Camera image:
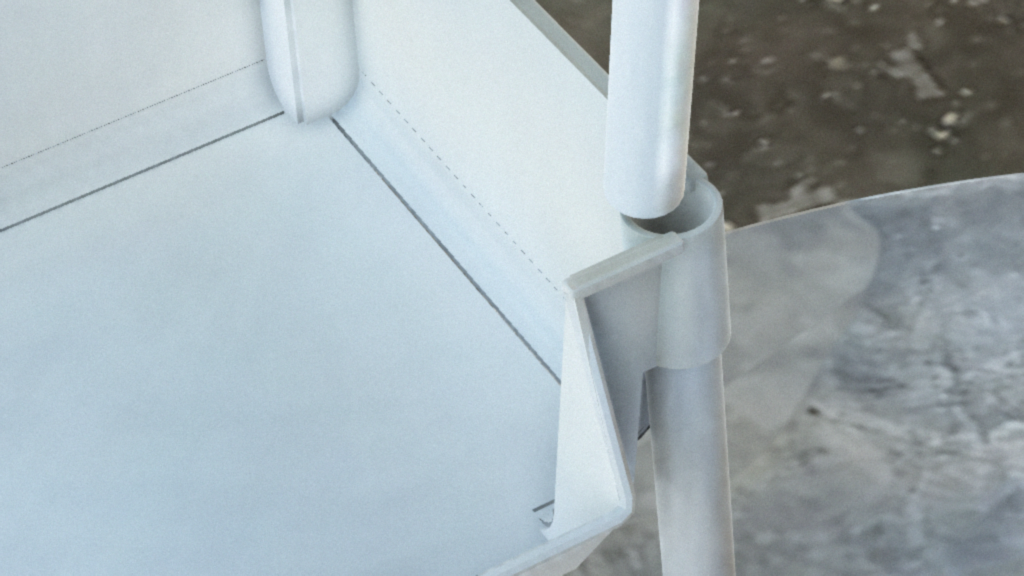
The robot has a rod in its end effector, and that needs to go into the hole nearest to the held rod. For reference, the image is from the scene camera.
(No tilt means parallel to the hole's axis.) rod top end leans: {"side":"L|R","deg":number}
{"side":"R","deg":6}
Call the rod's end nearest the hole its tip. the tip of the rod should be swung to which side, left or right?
right
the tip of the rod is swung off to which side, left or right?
left
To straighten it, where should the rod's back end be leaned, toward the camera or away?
It should be leaned away from the camera.
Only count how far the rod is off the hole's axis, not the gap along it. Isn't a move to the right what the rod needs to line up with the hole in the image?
Yes
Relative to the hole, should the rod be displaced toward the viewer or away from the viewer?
Toward the viewer
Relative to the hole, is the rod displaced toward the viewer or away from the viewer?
Away from the viewer
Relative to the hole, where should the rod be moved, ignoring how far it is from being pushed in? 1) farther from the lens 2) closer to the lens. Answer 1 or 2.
2
